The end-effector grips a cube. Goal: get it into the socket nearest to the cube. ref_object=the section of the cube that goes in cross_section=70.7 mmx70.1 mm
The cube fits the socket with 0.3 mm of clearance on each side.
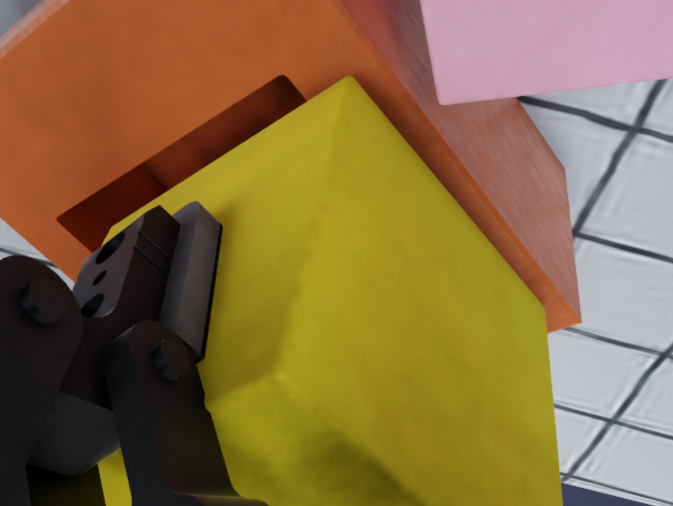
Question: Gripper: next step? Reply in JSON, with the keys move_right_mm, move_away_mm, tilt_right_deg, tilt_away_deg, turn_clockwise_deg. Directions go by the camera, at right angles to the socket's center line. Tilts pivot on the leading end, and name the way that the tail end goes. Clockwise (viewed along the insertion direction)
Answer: {"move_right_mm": -13.2, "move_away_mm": 5.5, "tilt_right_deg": -1, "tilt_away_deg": 0, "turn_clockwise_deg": 1}
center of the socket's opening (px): [264, 263]
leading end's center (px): [324, 266]
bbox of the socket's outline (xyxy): [54, 72, 481, 396]
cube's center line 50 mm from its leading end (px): [281, 457]
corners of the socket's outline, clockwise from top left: [54, 218], [283, 72], [481, 310], [250, 396]
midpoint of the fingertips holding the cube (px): [303, 364]
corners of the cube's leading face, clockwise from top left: [110, 225], [351, 70], [546, 307], [305, 400]
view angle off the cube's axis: 43.7°
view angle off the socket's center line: 45.0°
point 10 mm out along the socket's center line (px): [254, 294]

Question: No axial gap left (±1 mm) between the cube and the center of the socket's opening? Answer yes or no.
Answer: yes
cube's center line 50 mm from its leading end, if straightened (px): [278, 457]
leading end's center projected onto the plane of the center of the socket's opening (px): [325, 263]
